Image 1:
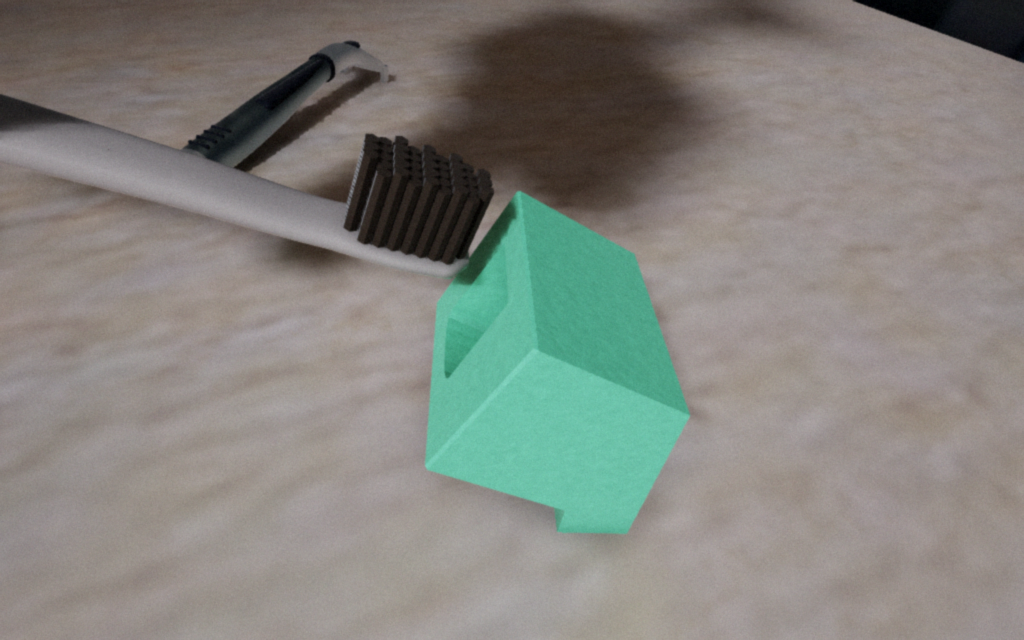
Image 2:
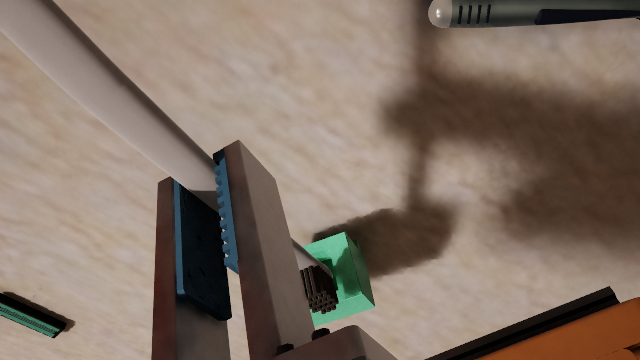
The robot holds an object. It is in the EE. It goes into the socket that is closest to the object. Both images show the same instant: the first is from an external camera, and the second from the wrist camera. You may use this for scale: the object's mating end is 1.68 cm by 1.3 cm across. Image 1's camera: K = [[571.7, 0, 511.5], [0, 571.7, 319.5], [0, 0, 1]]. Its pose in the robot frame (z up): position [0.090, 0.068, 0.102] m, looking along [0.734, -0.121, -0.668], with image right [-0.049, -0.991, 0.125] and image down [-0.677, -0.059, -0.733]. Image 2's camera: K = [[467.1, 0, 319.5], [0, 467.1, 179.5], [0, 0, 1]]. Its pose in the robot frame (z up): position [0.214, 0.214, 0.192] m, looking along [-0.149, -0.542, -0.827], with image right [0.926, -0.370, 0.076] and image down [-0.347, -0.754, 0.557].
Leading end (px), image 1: [480, 227]
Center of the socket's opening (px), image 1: [473, 311]
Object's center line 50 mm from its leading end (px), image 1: [125, 128]
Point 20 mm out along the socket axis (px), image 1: [366, 265]
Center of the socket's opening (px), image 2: [316, 274]
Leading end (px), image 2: [327, 295]
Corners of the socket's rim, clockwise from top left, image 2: [295, 259], [328, 247], [339, 289], [304, 301]
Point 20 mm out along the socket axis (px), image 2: [302, 261]
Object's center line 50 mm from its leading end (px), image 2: [271, 247]
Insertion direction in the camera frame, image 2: [0.30, 0.44, 0.85]
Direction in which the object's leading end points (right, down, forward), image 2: [0.42, 0.54, 0.73]
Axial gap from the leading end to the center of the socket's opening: 0.7 cm
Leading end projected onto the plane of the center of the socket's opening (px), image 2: [331, 299]
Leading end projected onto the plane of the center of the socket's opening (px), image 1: [514, 244]

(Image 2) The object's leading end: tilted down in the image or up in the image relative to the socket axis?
Down

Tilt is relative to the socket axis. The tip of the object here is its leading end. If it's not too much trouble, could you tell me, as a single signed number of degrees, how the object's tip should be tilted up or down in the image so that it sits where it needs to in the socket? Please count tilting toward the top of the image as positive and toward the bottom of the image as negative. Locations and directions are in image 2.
+8°

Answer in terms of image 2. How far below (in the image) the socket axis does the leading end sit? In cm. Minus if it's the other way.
1.2

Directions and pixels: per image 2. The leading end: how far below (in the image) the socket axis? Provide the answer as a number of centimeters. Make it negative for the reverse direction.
1.2

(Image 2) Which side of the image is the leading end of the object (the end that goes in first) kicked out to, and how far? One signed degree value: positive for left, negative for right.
-7°

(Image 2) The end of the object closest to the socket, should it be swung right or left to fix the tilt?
It should be swung left.

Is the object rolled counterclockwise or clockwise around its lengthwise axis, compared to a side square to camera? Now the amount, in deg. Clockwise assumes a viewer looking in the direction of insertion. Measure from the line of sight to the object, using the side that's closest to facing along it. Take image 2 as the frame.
Clockwise, 32°

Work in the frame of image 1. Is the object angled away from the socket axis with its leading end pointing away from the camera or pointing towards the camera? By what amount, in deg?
Towards, 1°

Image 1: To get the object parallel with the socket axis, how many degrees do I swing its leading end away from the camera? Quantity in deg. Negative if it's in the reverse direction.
1
